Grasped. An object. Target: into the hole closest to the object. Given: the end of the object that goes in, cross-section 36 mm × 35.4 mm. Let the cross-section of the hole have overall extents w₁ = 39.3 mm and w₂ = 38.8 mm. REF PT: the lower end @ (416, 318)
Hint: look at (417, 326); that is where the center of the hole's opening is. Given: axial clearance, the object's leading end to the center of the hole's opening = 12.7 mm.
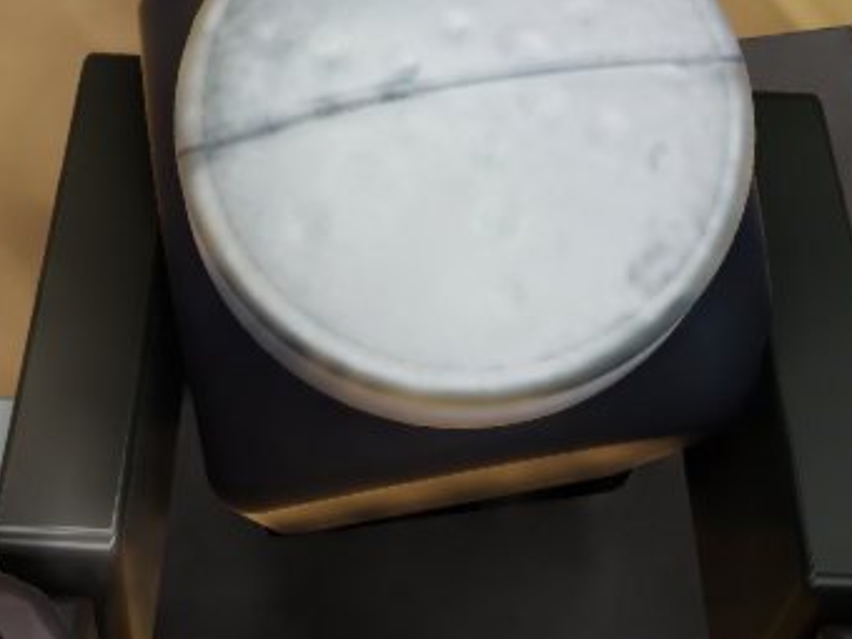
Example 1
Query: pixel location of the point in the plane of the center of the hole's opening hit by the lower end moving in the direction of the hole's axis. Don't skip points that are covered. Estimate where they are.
(411, 341)
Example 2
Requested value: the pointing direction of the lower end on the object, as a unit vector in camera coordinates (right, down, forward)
[-0.02, 0.27, 0.96]
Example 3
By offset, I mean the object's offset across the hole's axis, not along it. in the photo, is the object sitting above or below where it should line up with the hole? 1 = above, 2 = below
2
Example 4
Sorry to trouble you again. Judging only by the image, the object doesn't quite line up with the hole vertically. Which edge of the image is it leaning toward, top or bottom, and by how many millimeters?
Bottom, 1.6 mm
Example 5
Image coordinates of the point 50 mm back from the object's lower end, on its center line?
(464, 189)
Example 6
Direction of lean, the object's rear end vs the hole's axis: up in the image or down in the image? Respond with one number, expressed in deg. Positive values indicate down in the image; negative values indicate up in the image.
+1
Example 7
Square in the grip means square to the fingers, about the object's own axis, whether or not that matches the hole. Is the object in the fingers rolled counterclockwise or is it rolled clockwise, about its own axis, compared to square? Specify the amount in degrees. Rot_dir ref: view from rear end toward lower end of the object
counterclockwise, 13 degrees
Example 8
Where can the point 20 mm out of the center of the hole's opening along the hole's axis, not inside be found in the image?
(426, 287)
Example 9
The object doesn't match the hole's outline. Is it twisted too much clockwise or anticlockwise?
anticlockwise
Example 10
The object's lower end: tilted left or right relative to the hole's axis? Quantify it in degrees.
left, 1 degree
